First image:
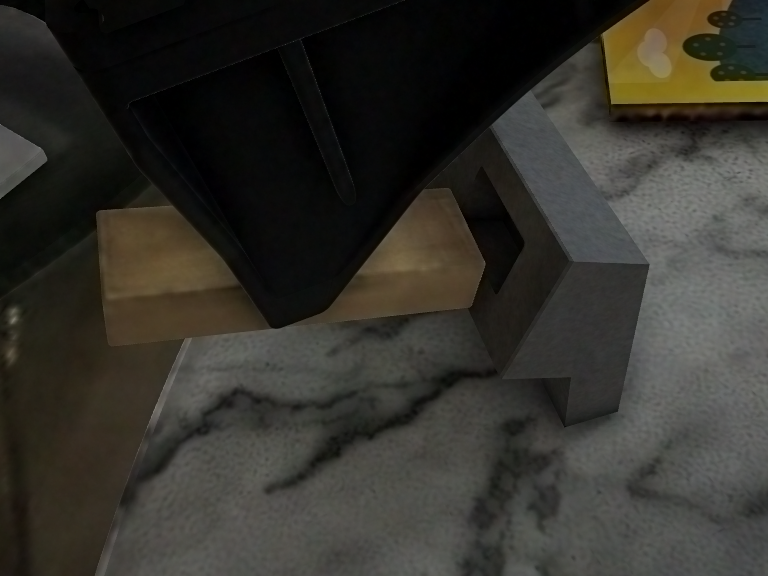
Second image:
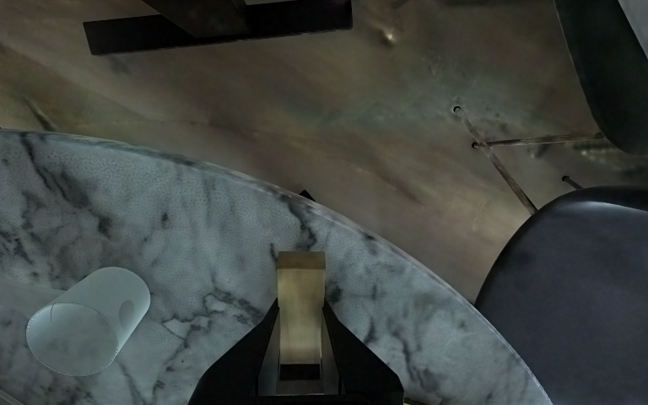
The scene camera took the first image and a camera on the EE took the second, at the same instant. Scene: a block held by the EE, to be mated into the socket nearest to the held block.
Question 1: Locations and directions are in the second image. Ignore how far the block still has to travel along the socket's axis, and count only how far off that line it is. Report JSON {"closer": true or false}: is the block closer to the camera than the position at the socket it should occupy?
{"closer": false}

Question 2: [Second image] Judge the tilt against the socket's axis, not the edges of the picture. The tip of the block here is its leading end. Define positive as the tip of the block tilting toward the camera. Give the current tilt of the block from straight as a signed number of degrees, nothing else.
9.5

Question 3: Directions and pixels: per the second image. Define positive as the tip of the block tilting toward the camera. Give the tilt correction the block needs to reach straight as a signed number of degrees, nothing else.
-9.5

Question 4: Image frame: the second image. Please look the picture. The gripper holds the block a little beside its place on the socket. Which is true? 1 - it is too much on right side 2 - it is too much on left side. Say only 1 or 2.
1
